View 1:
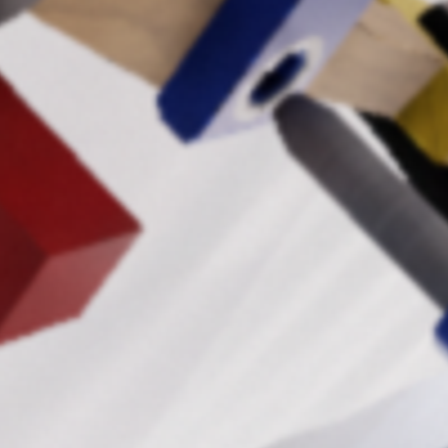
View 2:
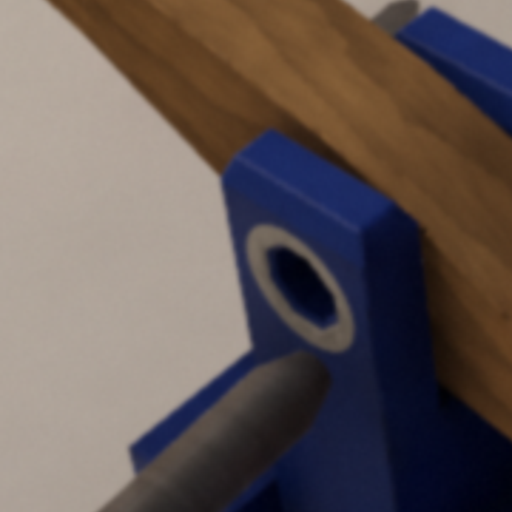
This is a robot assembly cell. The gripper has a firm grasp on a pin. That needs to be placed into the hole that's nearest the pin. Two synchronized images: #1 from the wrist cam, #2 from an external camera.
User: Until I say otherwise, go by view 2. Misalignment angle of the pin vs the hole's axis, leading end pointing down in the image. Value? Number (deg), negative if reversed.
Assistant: -3
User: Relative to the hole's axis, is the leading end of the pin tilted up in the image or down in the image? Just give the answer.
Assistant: up
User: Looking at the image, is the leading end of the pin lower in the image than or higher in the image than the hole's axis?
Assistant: lower
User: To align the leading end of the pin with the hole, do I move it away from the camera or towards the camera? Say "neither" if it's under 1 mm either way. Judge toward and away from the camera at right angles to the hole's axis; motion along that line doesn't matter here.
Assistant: away
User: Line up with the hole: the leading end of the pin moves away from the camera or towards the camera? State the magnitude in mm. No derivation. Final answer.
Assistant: 3 mm away
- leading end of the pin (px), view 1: (284, 103)
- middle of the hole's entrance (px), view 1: (278, 79)
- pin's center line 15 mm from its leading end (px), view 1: (366, 188)
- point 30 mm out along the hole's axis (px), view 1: (441, 245)
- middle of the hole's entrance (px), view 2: (300, 288)
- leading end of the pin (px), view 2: (316, 367)
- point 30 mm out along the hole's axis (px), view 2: (75, 468)
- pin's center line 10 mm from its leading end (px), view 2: (245, 432)
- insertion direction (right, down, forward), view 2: [0.75, -0.61, 0.28]
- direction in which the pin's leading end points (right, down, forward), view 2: [0.71, -0.65, 0.29]
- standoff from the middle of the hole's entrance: 5 mm
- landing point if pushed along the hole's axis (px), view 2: (354, 336)
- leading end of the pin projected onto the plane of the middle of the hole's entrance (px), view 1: (255, 73)
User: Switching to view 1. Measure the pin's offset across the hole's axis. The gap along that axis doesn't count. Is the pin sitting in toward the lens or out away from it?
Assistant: in
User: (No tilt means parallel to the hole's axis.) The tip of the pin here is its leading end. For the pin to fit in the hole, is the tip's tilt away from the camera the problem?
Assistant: Yes
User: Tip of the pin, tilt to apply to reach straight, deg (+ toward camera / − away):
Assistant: 3°
